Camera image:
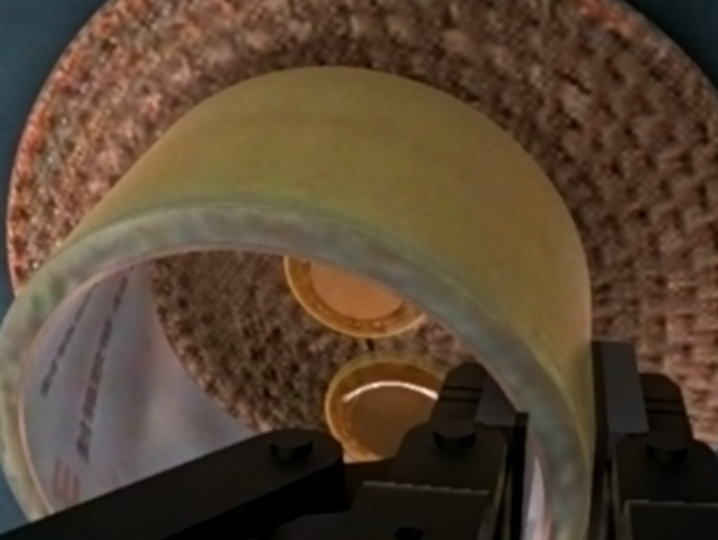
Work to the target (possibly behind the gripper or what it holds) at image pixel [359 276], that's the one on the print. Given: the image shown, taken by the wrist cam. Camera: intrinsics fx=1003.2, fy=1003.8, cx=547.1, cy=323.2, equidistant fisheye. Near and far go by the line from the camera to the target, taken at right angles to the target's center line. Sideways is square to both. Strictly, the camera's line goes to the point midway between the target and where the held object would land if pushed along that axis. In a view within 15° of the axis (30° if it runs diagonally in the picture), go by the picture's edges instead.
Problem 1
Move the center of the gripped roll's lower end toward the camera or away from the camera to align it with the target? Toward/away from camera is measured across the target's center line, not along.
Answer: toward
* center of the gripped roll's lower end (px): (345, 301)
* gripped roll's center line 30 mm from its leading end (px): (306, 398)
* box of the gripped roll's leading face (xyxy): [120, 67, 590, 486]
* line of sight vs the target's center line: 33 degrees
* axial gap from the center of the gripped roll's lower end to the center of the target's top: 1.7 mm
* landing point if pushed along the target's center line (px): (347, 296)
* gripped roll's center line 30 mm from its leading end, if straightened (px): (305, 399)
